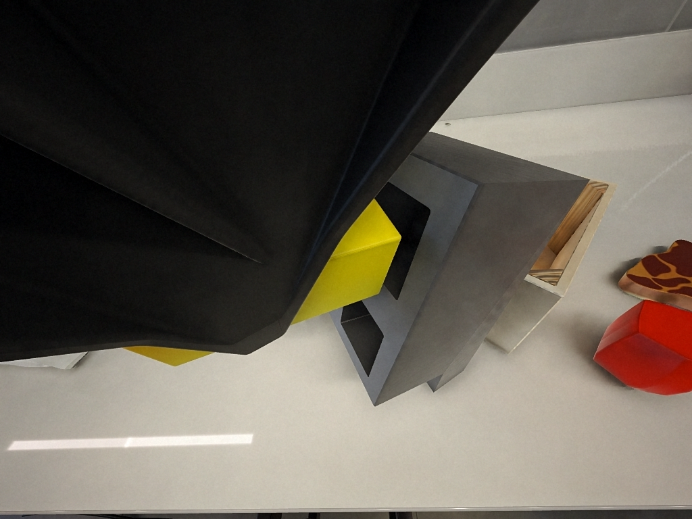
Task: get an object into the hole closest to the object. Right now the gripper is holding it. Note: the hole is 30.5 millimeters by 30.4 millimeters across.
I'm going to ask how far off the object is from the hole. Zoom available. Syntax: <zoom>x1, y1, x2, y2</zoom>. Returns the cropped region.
<zoom>260, 90, 520, 350</zoom>
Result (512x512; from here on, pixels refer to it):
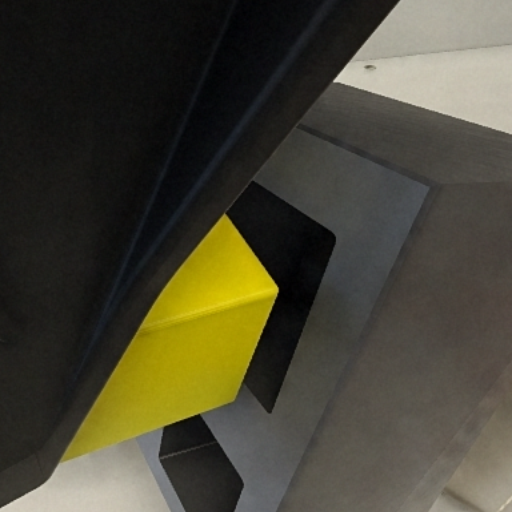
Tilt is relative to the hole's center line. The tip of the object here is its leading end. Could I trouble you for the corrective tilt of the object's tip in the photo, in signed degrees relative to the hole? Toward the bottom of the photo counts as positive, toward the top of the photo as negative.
+7.9°
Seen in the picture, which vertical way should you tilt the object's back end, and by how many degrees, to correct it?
Up, 7.9°
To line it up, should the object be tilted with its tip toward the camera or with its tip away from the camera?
Tilt it 6.9° with its tip away from the camera.
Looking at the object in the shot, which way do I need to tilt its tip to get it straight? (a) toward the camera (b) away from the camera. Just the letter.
b
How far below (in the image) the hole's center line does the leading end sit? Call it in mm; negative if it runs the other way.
-0.5
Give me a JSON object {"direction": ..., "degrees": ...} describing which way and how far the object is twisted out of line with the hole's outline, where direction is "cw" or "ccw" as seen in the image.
{"direction": "cw", "degrees": 15.2}
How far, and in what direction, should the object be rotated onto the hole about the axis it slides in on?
15.2 degrees counterclockwise
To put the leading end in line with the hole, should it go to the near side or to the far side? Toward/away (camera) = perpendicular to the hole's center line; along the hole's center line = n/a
near side
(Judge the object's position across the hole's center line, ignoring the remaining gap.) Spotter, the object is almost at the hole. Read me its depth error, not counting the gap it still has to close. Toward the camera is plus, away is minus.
-1.5 mm
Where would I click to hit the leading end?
(210, 283)
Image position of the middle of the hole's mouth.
(240, 282)
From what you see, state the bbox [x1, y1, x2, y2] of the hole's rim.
[184, 153, 338, 416]
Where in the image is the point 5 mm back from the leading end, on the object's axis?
(181, 291)
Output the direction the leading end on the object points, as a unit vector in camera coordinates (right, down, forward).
[0.92, -0.28, 0.27]
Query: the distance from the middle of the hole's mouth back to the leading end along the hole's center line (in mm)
4.6 mm
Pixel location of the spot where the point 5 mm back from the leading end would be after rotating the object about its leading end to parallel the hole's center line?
(182, 286)
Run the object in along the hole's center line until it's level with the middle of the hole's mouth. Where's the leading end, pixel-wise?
(235, 279)
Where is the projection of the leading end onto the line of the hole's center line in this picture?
(215, 285)
